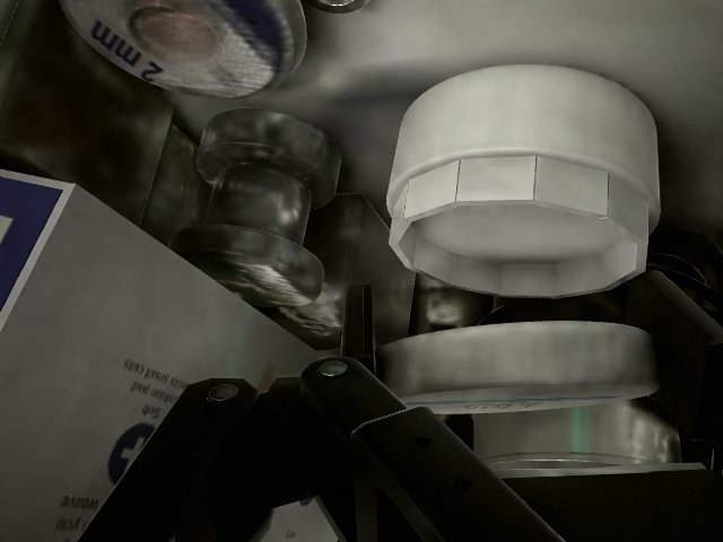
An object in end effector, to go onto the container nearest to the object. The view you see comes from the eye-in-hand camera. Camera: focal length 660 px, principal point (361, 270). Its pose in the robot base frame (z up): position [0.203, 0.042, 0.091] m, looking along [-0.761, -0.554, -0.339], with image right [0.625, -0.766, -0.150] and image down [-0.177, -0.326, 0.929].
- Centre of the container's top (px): (513, 257)
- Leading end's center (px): (505, 348)
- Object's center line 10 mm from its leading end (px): (509, 391)
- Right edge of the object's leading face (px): (649, 338)
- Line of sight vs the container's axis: 67.5°
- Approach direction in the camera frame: [0.15, -0.93, 0.34]
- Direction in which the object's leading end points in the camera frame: [-0.04, -0.96, 0.28]
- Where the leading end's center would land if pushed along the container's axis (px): (510, 274)
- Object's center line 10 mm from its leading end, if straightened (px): (501, 390)

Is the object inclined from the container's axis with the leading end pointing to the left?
Yes

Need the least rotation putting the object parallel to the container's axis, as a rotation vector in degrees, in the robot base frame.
[-11, -4, 0]

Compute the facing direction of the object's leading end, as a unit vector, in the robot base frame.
[-0.07, 0.19, -0.98]

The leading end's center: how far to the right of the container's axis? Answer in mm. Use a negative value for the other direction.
0

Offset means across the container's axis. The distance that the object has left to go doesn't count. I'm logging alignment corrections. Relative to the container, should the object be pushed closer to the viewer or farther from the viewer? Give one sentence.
It should be pushed closer to the viewer.

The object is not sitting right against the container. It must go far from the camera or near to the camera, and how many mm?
Near to the camera, by 11 mm.
